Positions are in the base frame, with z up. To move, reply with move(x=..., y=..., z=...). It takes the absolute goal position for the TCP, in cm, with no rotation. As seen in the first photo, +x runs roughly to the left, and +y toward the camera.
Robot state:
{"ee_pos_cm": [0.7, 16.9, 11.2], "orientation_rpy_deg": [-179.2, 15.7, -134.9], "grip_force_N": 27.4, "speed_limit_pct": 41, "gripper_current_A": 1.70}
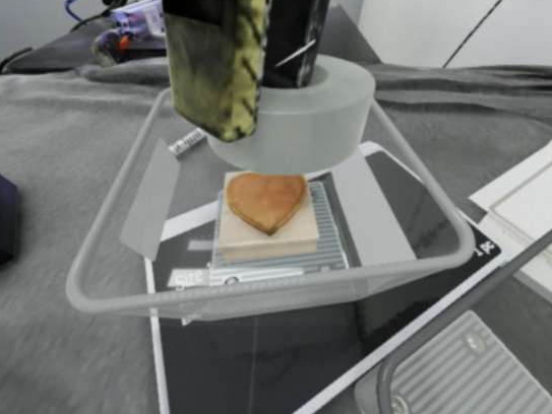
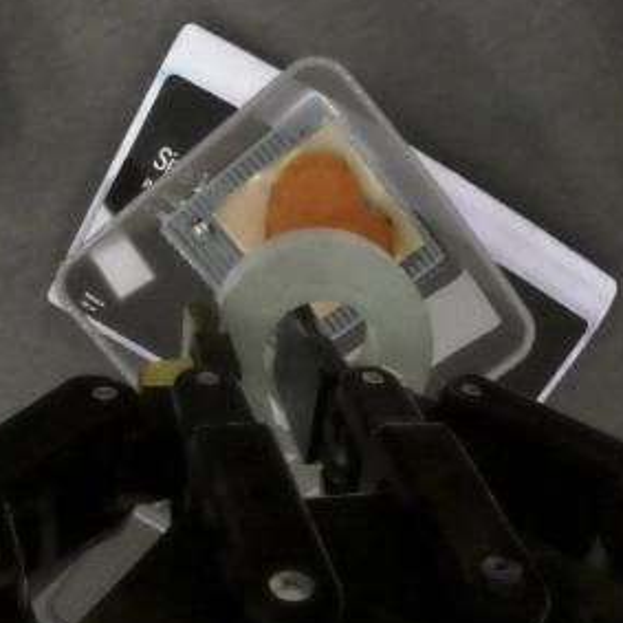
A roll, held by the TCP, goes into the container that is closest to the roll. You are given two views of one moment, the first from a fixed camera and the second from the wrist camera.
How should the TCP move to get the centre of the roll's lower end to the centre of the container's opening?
move(x=1.3, y=17.2, z=10.8)
